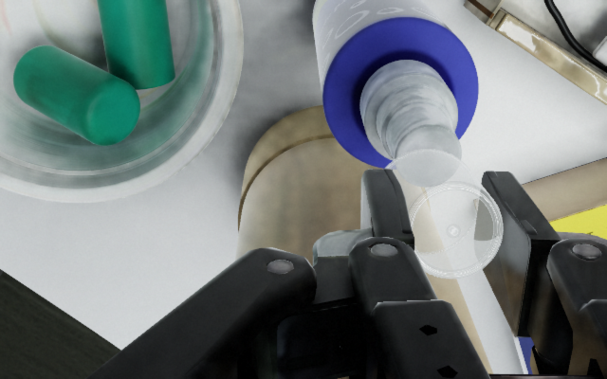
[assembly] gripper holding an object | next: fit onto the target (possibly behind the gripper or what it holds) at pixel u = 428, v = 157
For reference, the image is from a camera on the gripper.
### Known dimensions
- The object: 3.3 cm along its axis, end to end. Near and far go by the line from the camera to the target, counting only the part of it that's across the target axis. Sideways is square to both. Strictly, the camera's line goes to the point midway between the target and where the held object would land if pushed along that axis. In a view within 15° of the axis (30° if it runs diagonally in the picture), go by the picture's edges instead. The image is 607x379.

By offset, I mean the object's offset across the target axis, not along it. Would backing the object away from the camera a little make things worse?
Yes
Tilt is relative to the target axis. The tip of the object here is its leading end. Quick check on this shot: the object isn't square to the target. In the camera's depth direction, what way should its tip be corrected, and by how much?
Toward the camera, 14°
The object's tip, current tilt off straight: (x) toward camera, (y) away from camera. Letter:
y
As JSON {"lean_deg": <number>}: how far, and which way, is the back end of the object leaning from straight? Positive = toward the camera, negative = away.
{"lean_deg": 14}
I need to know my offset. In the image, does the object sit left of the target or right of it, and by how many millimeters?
Left of it, 5 mm
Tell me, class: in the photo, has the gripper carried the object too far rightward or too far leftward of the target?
It has carried it too far leftward.
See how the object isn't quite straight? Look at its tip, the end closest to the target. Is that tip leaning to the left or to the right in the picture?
Left
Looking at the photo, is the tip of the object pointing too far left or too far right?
It's pointing too far left.
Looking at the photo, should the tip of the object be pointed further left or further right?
It should be pointed further right.
